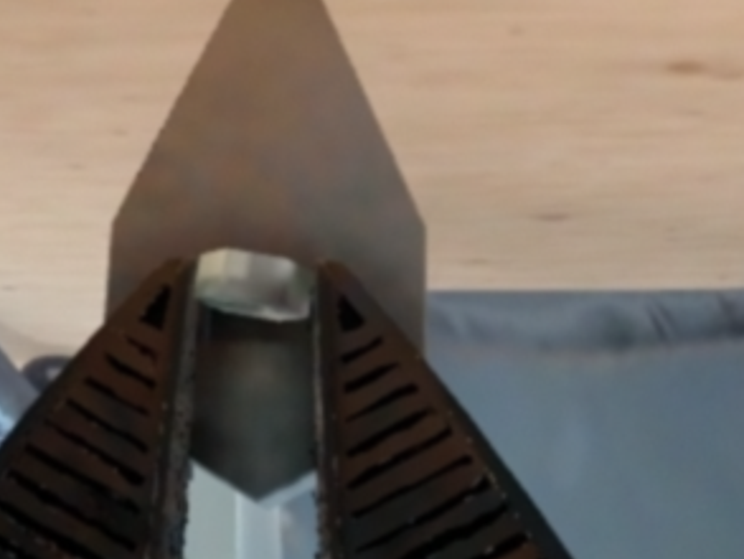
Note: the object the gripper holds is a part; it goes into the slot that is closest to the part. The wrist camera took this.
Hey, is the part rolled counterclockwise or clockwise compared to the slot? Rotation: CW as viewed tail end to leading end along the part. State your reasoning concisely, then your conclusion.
Across its leading end, its midline runs from [220, 289] to [290, 301]
Matched to the slot, that would run from [219, 293] to [290, 296]
So it's rolled about 8° clockwise
Answer: Clockwise
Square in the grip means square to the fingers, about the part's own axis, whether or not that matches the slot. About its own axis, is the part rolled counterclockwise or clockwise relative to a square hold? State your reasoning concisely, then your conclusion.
Across its leading end, its midline runs from [220, 289] to [290, 301]
Square in the fingers, that would run from [219, 294] to [290, 295]
So it's rolled about 9° clockwise
Answer: Clockwise
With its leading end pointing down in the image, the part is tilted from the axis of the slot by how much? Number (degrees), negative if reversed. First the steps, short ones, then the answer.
Leading end at [255, 295]
10 mm back along its center line: [253, 278]
If it were straight, that would be at [247, 273]
The difference has a component of 5.1 px down in the image
At about 8.99 px/mm, that's 5.1 / 8.99 = 0.6 mm
Its tail end leans asin(0.6 / 10) = 3° that way, so its leading end points up in the image
Answer: -3
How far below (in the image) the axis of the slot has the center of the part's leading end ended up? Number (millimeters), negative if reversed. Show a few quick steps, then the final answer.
Leading end at [255, 295], slot at [263, 314]
Gap along the axis ≈ 8.7 mm
Pushed straight in, it lands at [261, 311]
Its miss has a component of 2.7 px up in the image
Scale that way ≈ 7.91 px/mm
Offset = 2.7 / 7.91 = 0.3 mm
Answer: -0.3
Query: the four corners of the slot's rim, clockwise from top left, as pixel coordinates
[204, 286], [324, 288], [323, 342], [202, 340]
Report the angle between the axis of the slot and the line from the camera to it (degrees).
13 degrees
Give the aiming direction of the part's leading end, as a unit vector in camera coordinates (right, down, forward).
[-0.03, 0.29, 0.96]
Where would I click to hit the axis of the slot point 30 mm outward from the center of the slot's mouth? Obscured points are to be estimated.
[239, 247]
